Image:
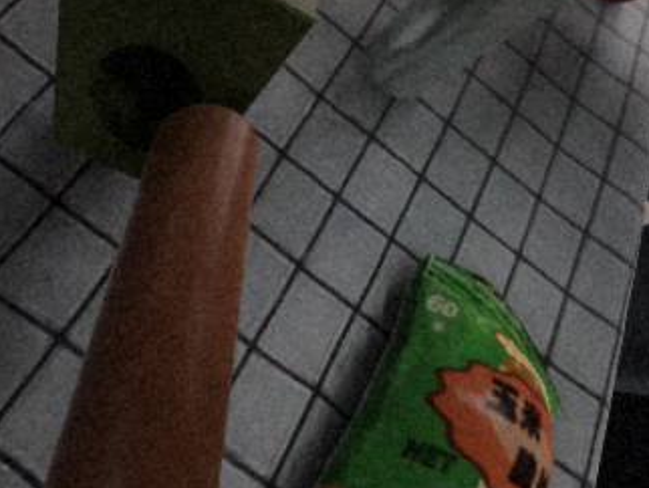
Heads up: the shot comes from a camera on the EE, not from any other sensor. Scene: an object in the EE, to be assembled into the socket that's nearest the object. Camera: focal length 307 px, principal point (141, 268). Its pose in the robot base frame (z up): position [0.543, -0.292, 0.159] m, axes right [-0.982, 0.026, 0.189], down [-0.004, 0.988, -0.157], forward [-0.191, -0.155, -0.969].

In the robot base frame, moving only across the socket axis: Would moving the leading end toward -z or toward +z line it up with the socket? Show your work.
Move to the right ≈ -17.5 mm, along [-0.95, 0.30, 0.11]
Move further from the camera ≈ -0.4 mm, along [-0.04, 0.23, -0.97]
z: -17.5 × 0.11 + -0.4 × -0.97 = -1.5 mm
So: -z
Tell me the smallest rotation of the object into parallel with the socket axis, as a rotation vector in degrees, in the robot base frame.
[0, 0, 0]
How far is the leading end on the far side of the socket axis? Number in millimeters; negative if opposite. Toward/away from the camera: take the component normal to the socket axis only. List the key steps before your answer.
Leading end at (204, 148), socket at (145, 107)
Gap along the axis ≈ 7.5 mm
Pushed straight in, it lands at (208, 128)
Its miss has a component of 1.2 px further from the camera
Scale that way ≈ 3.33 px/mm
Offset = 1.2 / 3.33 = 0.4 mm
So: +0.4
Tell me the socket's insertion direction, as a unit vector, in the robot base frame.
[-0.32, -0.92, -0.21]
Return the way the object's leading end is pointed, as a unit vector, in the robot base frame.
[-0.32, -0.92, -0.21]
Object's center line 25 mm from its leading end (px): (185, 231)
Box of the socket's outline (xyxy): [90, 44, 202, 152]
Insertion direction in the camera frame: [0.25, -0.88, 0.41]
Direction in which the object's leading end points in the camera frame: [0.24, -0.88, 0.41]
